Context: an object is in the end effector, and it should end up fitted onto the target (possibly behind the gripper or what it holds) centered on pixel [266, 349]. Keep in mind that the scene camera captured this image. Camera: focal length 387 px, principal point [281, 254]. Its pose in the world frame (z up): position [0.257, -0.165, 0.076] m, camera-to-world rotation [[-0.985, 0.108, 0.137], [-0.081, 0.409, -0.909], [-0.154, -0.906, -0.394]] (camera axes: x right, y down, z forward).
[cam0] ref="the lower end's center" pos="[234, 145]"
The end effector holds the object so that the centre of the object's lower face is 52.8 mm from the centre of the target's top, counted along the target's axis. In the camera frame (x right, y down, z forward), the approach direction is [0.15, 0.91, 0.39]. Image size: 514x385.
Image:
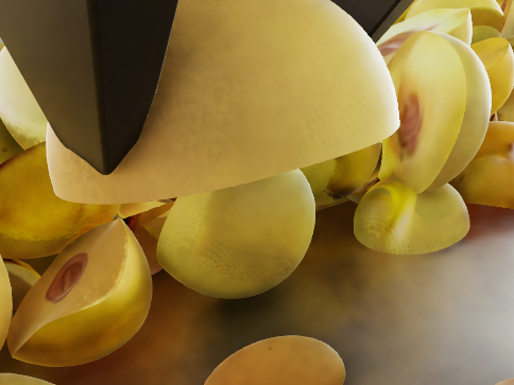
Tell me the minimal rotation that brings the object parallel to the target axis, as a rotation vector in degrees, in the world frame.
[5, 0, 0]
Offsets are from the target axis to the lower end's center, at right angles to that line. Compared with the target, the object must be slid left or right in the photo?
Left
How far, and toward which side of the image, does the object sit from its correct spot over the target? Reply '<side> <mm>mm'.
right 2.3mm
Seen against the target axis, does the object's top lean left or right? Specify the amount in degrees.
left, 1 deg
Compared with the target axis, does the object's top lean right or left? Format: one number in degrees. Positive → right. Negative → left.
-1
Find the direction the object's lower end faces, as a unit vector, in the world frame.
[-0.01, -0.08, -1.00]
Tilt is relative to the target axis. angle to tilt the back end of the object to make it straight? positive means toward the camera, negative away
-4°
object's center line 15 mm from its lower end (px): [217, 67]
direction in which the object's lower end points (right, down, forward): [0.17, 0.87, 0.46]
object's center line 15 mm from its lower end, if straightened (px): [219, 67]
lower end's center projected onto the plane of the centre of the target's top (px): [275, 348]
